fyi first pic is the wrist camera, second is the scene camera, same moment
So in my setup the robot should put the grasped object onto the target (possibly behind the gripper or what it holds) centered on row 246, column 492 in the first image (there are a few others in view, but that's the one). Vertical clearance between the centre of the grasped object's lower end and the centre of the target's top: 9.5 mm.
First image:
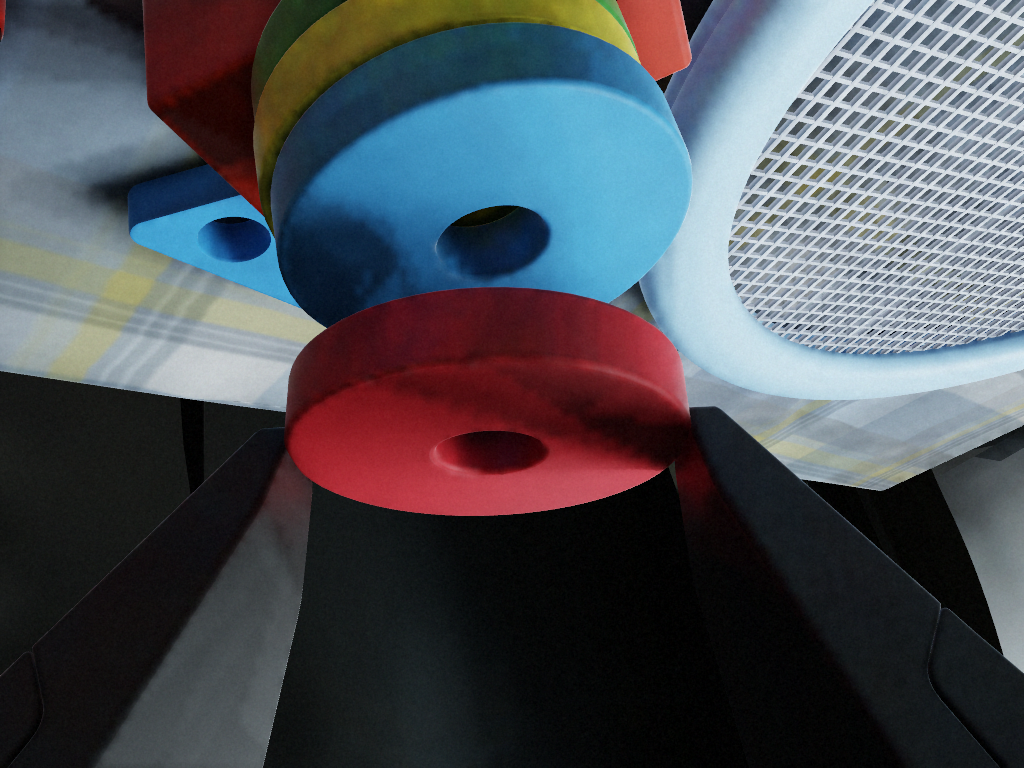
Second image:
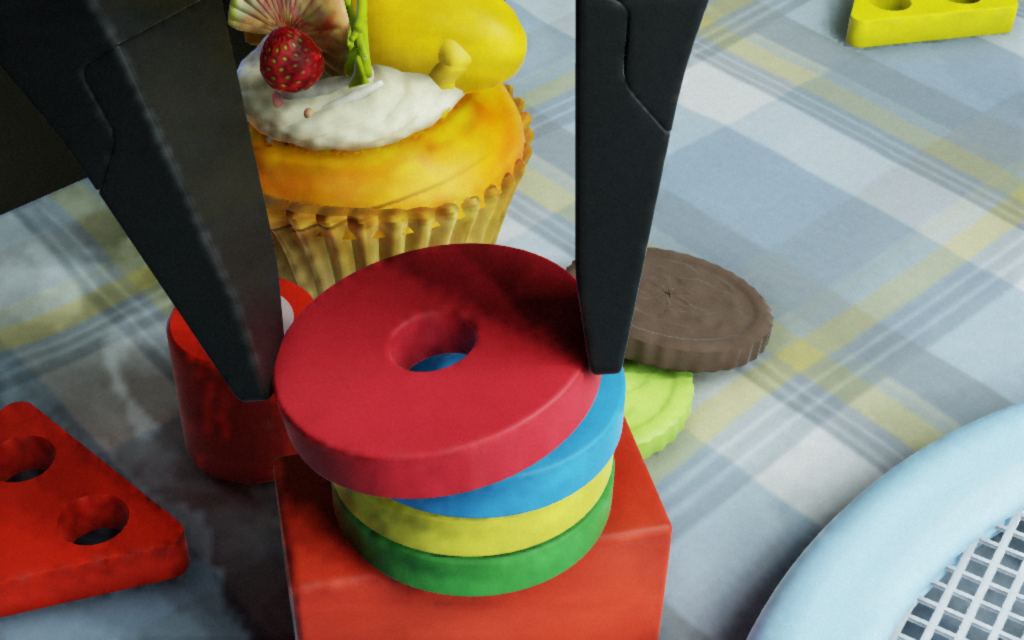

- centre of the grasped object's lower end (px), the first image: (487, 390)
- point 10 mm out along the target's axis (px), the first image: (514, 325)
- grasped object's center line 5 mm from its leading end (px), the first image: (488, 430)
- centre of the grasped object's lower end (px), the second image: (443, 383)
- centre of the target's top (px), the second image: (477, 374)
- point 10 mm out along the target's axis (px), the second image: (477, 321)
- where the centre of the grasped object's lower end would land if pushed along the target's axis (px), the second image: (444, 434)
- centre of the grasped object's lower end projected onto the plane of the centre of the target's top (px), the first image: (470, 320)
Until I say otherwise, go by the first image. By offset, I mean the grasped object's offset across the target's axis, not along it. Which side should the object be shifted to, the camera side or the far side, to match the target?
The camera side, 13.2 mm.
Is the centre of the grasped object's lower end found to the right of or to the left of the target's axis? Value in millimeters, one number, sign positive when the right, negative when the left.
-4.4
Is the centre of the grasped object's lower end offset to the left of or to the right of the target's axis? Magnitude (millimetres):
4.4 mm left
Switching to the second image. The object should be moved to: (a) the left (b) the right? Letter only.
b
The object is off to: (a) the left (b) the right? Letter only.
a
